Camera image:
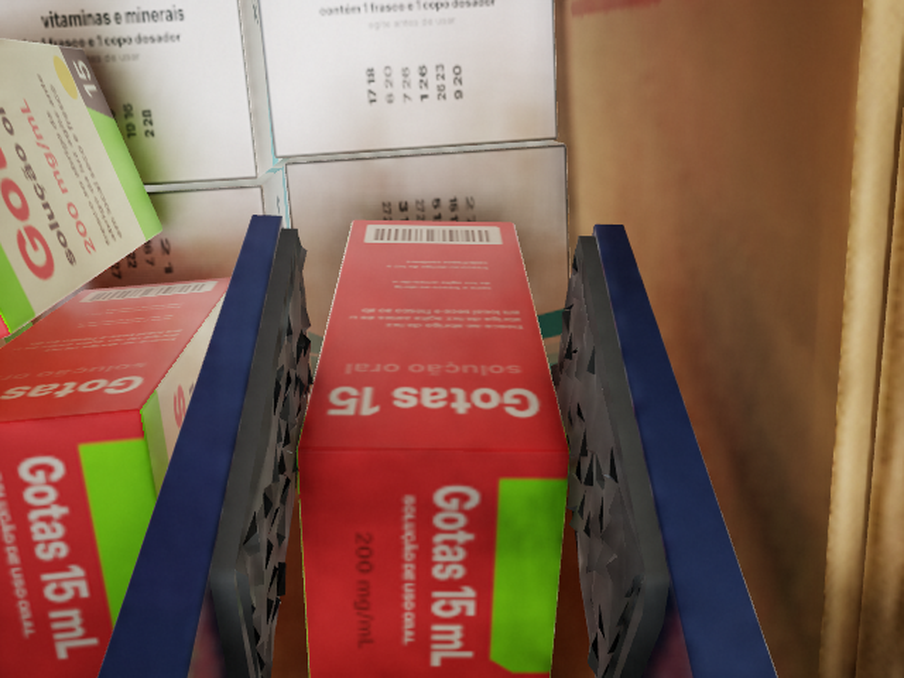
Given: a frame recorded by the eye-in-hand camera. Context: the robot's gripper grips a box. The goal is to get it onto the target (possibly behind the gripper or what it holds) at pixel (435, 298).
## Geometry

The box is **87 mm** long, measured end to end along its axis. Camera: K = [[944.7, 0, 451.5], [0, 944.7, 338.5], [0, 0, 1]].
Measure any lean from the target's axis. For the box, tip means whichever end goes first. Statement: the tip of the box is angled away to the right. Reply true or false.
true
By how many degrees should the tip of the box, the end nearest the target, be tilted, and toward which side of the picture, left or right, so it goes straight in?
3° to the left
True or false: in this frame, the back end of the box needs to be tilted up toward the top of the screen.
True
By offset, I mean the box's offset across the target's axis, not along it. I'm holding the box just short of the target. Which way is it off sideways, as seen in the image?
Left.
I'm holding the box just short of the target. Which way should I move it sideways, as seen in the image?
Right.
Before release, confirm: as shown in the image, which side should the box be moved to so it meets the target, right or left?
Right
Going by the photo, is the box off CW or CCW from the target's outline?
It's off 4° CW.
